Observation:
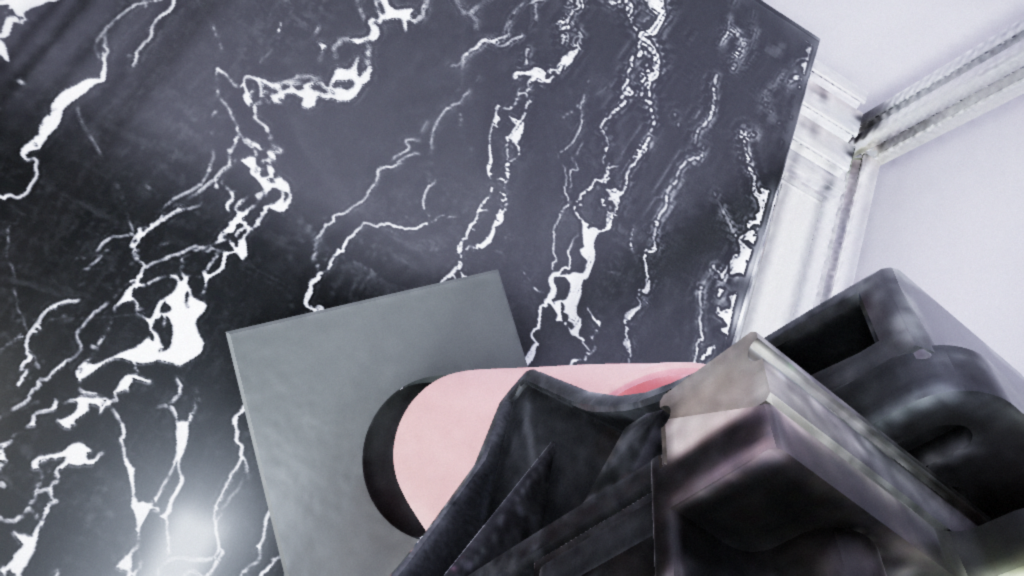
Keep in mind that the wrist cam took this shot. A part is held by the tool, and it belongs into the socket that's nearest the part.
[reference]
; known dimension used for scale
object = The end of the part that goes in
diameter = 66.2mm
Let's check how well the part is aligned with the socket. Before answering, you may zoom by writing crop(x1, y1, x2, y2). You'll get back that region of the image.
crop(270, 266, 580, 576)
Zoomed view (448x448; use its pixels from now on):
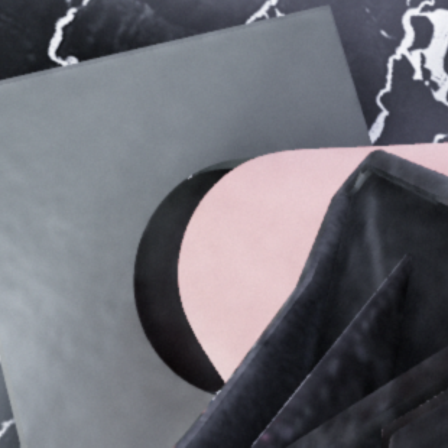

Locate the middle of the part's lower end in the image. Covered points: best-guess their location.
(284, 261)

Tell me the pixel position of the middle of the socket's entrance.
(252, 275)

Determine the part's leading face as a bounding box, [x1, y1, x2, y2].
[177, 150, 383, 373]

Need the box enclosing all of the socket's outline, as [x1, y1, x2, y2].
[133, 158, 363, 398]

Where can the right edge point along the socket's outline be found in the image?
(363, 276)

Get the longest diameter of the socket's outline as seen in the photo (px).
242 px

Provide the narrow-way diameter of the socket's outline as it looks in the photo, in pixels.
229 px

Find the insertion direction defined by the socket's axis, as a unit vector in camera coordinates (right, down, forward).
[-0.32, 0.24, 0.92]

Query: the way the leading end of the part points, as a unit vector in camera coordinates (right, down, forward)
[-0.43, 0.01, 0.90]

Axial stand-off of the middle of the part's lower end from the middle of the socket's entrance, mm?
Hard to tell from nearly end-on: about 7 to 38 mm. A side view would help.

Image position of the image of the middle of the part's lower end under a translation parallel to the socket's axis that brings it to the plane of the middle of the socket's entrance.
(267, 264)

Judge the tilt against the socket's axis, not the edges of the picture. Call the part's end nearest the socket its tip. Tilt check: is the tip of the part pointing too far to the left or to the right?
left

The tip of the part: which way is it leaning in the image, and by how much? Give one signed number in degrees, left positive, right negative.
7°

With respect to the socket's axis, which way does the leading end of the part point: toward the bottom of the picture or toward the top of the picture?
Up

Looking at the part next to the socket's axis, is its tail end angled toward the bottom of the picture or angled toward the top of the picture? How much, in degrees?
Down, 13°

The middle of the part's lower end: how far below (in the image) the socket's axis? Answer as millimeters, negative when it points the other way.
-3.1

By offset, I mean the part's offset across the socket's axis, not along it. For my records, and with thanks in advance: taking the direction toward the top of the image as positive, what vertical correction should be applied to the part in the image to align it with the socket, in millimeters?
-3.1 mm
